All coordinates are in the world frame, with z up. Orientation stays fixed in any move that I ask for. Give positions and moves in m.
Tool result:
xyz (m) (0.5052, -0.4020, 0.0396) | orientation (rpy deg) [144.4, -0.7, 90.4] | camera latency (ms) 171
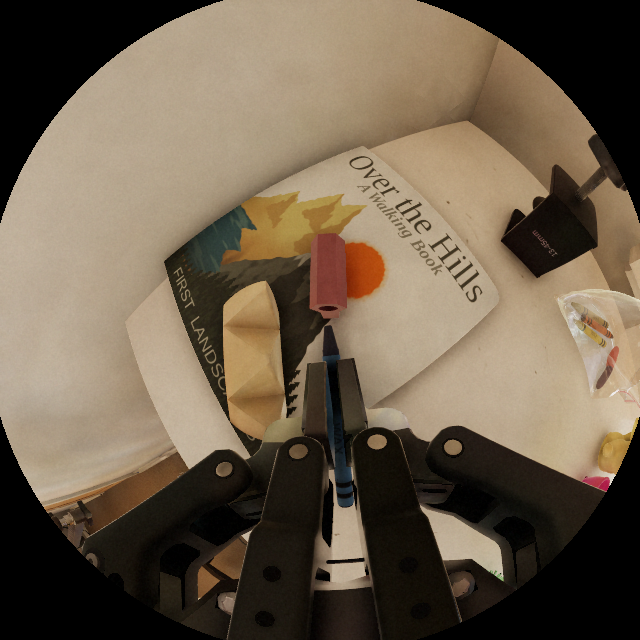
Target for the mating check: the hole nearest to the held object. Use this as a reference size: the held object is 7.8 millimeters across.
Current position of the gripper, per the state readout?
(0.5052, -0.4020, 0.0396)

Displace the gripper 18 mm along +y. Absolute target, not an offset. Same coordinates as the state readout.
(0.5052, -0.3840, 0.0396)
